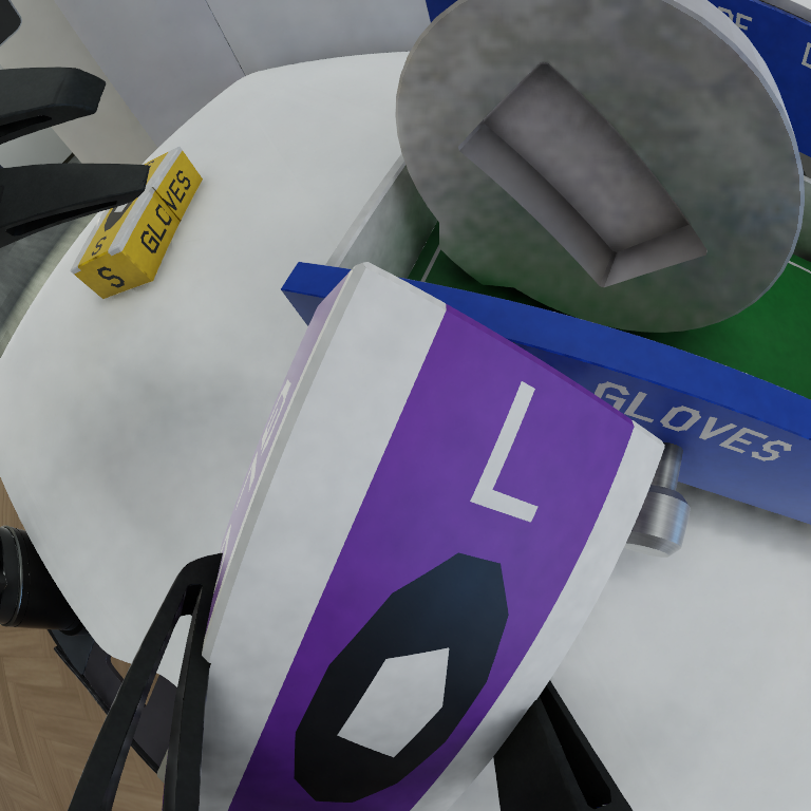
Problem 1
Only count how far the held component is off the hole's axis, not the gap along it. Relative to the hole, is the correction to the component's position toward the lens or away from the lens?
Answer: Away from the lens
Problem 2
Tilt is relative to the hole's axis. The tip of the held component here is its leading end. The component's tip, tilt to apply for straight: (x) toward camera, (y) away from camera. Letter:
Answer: y
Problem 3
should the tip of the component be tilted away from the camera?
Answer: yes
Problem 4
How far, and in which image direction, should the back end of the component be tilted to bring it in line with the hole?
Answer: 6° to the left
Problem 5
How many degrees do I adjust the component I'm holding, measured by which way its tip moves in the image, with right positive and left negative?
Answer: 6°
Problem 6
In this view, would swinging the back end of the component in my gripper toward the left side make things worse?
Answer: No
